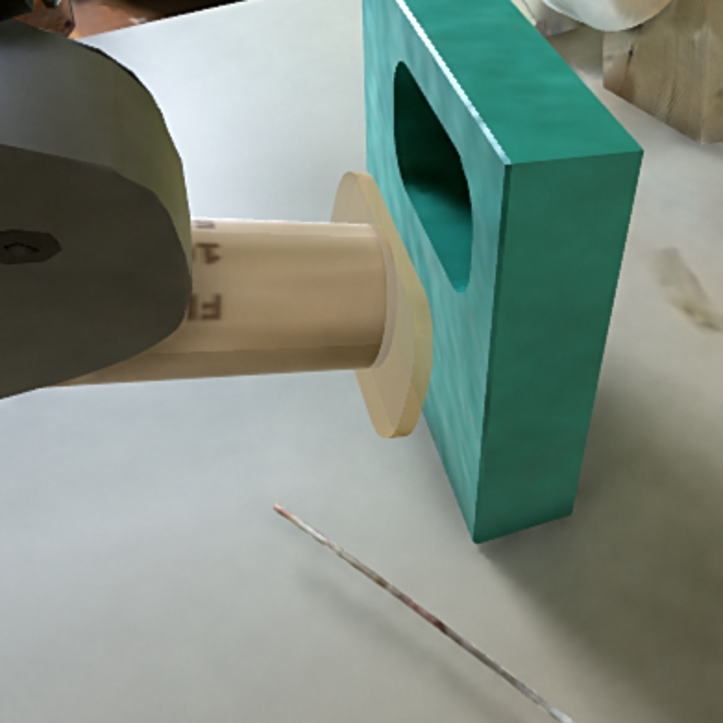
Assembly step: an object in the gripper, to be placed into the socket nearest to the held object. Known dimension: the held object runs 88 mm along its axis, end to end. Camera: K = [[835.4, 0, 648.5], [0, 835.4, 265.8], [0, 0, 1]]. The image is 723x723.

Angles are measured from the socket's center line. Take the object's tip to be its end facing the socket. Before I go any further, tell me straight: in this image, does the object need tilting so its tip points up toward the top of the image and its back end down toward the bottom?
Yes
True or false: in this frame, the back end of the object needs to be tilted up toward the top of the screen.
False
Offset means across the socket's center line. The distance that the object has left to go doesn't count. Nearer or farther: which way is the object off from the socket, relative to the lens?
Nearer
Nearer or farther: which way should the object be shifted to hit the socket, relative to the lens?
Farther
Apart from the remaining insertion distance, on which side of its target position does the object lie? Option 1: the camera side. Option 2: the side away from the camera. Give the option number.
1
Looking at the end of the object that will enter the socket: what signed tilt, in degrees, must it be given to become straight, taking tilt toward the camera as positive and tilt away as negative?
7°
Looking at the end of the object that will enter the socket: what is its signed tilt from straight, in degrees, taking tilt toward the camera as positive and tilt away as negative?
-7°
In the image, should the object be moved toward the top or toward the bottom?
Top
